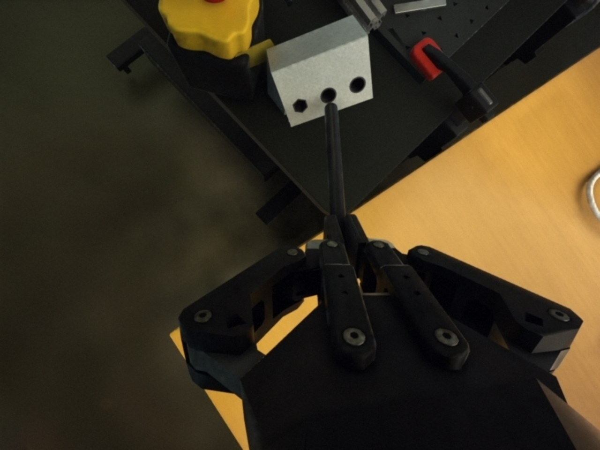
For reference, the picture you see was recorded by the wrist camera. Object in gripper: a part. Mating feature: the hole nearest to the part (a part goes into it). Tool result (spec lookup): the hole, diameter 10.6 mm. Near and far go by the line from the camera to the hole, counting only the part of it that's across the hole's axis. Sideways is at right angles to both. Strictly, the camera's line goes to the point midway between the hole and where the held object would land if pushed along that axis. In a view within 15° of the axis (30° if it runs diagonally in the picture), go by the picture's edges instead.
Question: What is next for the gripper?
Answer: Swing the part's rear end 14° right and 9° closer to the camera, pivoting on its leading end. Shift the part 1 mm right and 2 mm closer to the camera. Then slide it straight in.
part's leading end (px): (330, 105)
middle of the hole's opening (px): (328, 95)
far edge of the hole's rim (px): (330, 101)
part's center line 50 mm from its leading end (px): (334, 160)
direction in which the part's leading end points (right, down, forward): [0.00, -0.92, 0.38]
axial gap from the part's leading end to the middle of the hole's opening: 11 mm
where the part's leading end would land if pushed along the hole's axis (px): (327, 98)
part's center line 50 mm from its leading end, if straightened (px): (347, 147)
